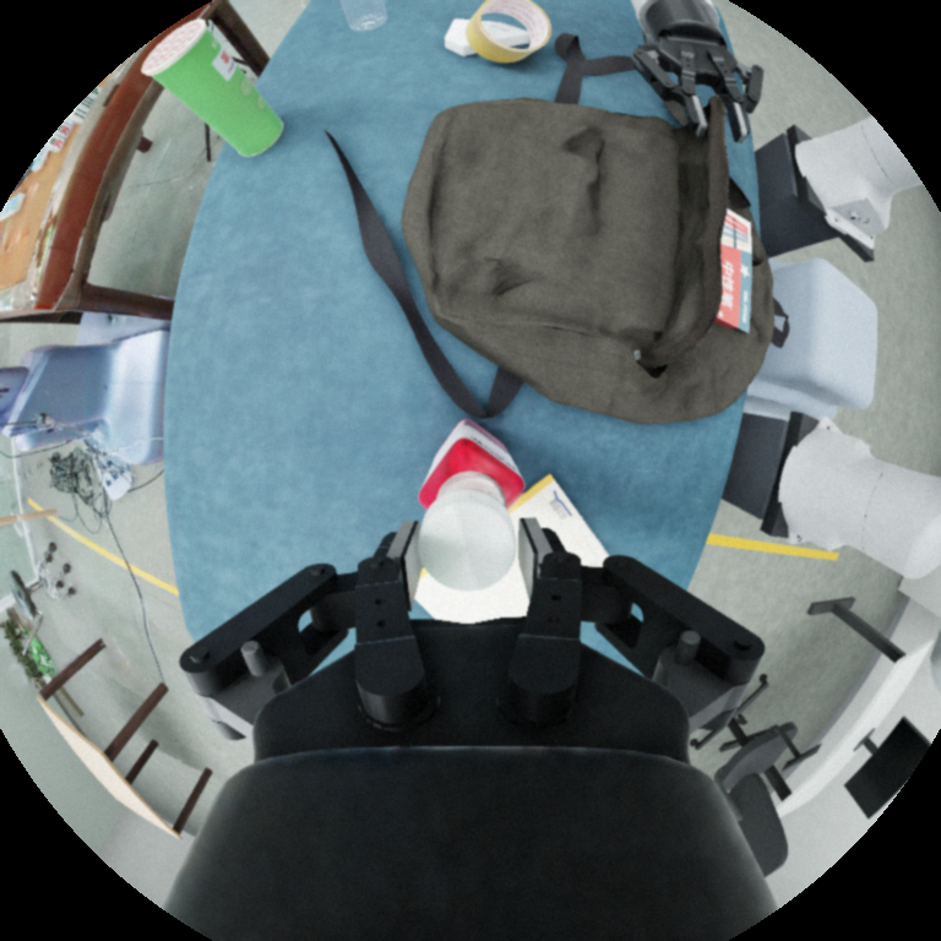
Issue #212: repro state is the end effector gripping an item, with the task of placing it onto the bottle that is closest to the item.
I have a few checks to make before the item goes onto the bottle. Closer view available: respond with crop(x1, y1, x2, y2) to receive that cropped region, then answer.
crop(390, 440, 560, 610)
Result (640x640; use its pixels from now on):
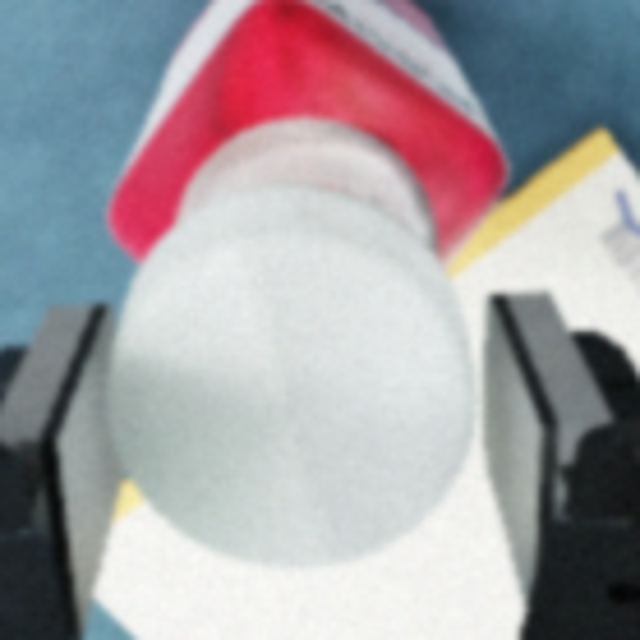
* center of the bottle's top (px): [307, 293]
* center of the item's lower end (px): [294, 347]
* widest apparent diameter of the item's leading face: 342 px
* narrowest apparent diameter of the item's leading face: 315 px
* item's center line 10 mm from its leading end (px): [293, 382]
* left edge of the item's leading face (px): [121, 349]
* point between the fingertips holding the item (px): [301, 397]
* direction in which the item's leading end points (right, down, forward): [0.00, -0.23, 0.97]
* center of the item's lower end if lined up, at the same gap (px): [310, 383]
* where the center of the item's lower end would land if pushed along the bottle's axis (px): [293, 261]

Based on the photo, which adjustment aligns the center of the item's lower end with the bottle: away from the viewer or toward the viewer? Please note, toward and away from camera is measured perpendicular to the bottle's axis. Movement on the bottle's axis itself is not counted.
away

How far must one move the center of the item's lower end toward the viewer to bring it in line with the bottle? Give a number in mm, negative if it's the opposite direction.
-5

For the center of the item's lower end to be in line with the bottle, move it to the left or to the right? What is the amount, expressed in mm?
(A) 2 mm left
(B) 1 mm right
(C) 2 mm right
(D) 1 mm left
C

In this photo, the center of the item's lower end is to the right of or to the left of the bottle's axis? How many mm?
2 mm left
